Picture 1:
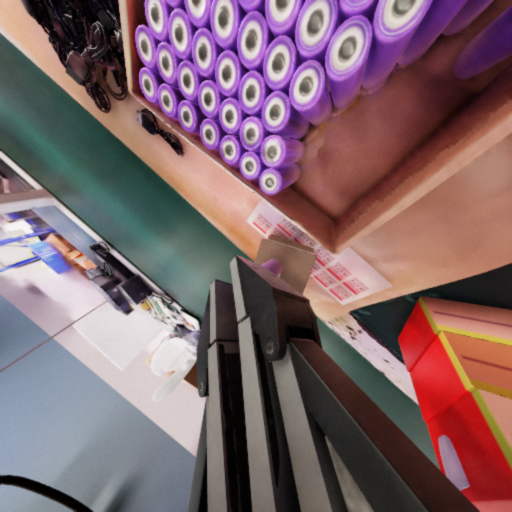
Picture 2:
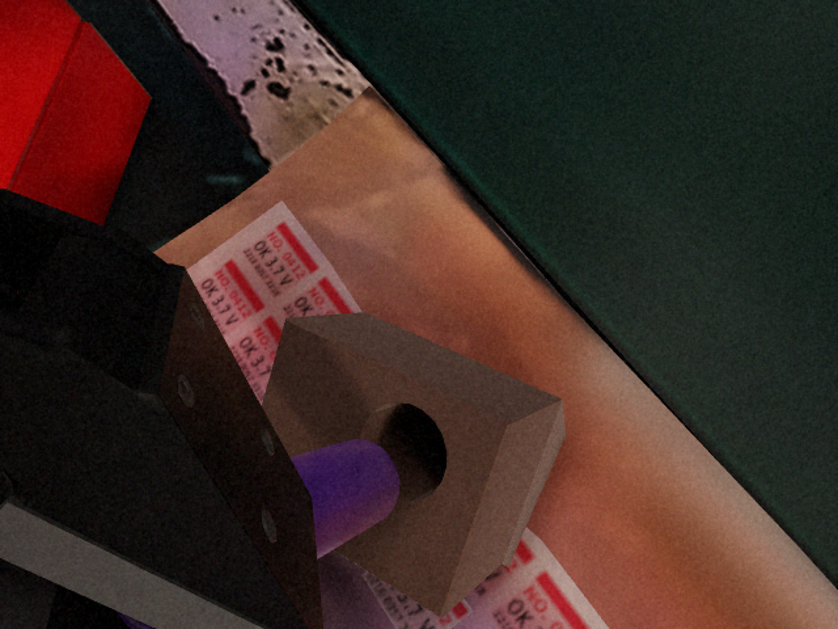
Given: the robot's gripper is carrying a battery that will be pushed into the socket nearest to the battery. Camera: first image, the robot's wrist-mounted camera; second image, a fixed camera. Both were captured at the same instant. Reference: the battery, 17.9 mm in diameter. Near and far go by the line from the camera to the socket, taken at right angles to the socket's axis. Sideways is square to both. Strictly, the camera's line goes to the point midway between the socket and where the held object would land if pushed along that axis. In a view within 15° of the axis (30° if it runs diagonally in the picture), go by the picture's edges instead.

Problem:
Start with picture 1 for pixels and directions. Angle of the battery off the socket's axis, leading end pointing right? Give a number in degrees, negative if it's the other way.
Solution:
9
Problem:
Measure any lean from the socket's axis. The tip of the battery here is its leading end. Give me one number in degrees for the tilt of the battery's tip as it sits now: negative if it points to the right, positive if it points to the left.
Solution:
-9°
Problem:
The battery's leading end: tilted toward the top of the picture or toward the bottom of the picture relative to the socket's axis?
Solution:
up
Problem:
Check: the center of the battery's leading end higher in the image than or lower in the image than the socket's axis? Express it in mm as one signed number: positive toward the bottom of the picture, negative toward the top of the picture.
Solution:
-5
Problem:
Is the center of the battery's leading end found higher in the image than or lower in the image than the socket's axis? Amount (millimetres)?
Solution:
5 mm higher
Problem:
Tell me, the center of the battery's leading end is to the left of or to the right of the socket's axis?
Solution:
right
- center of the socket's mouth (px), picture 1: (271, 269)
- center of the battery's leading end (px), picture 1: (274, 266)
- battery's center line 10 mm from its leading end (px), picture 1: (271, 269)
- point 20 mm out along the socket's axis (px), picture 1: (268, 274)
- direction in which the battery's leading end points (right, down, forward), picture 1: [0.39, -0.19, 0.90]
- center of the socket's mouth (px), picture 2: (401, 452)
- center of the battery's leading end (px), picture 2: (361, 481)
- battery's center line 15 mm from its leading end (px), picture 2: (329, 495)
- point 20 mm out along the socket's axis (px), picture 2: (350, 474)
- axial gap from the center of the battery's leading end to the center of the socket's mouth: 9 mm
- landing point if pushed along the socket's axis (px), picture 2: (382, 472)
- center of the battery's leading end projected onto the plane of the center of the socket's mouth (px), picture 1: (275, 265)
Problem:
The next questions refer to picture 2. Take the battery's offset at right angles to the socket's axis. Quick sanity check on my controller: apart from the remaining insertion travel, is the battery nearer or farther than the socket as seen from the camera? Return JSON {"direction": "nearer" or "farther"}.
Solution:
{"direction": "farther"}
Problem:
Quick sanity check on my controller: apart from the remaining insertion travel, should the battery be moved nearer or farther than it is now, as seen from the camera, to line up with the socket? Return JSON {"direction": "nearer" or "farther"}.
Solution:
{"direction": "nearer"}
